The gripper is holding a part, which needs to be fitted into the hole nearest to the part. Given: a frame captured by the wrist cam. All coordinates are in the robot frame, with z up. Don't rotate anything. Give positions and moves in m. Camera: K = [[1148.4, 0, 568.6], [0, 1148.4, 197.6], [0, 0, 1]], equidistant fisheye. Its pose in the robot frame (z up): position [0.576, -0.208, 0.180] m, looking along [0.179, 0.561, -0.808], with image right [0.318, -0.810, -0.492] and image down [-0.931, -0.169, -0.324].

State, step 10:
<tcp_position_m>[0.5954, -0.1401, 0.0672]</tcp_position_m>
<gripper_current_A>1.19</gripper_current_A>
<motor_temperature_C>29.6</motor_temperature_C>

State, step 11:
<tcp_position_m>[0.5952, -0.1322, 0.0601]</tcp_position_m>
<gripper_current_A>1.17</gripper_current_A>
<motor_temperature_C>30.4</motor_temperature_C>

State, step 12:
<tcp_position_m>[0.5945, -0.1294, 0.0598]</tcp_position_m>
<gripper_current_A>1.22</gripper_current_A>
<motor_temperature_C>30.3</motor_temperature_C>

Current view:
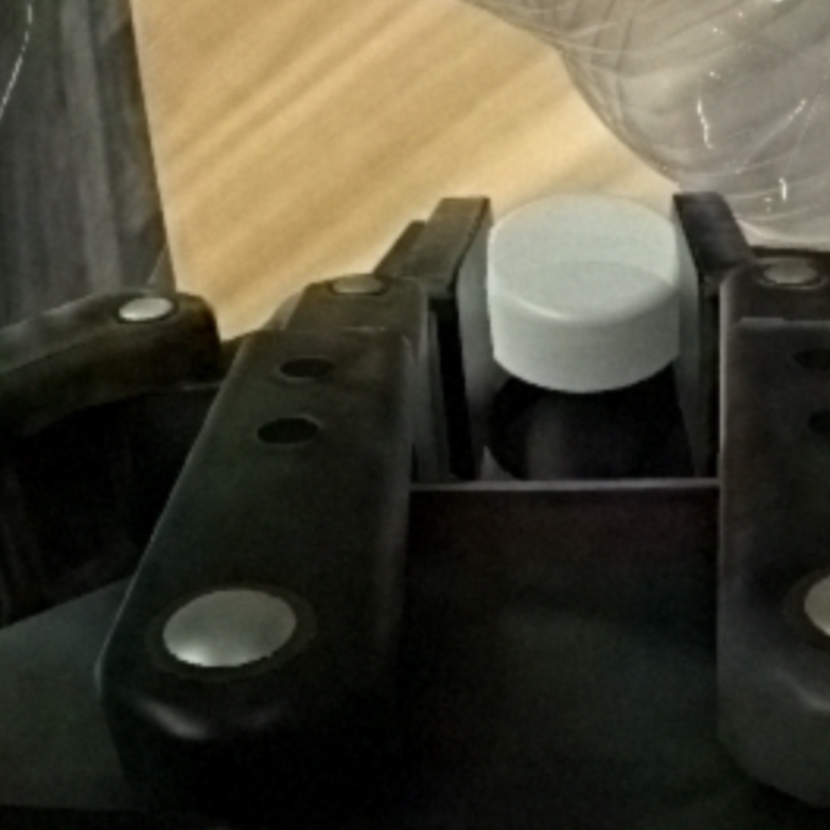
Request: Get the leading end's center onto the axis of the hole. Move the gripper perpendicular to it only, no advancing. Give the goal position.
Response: [0.5924, -0.1267, 0.0613]
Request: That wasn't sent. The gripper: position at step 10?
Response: [0.5954, -0.1401, 0.0672]
